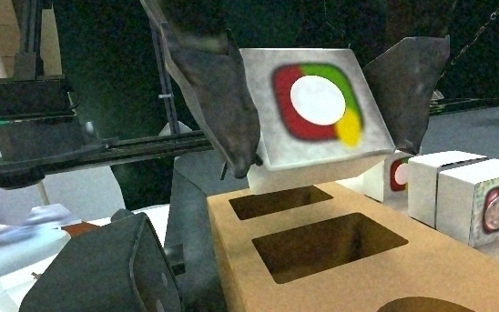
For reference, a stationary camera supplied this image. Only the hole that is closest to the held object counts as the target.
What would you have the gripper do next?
Swing the held object's rear end 14 degrees right and 31 degrees towards the camera, pivoting on its lower end. Then guide it straight in.
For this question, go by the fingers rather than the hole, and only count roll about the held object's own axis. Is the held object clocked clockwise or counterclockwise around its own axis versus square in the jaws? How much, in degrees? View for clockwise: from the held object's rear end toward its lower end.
Counterclockwise, 3 degrees
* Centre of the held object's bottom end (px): (321, 175)
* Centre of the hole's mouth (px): (326, 240)
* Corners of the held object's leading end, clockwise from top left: (266, 172), (400, 151), (359, 177), (251, 196)
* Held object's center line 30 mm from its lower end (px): (293, 87)
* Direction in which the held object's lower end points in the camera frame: [0.23, 0.91, -0.34]
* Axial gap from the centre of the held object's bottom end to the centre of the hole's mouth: 20.6 mm
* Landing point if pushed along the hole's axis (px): (325, 241)
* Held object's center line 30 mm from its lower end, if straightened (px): (314, 63)
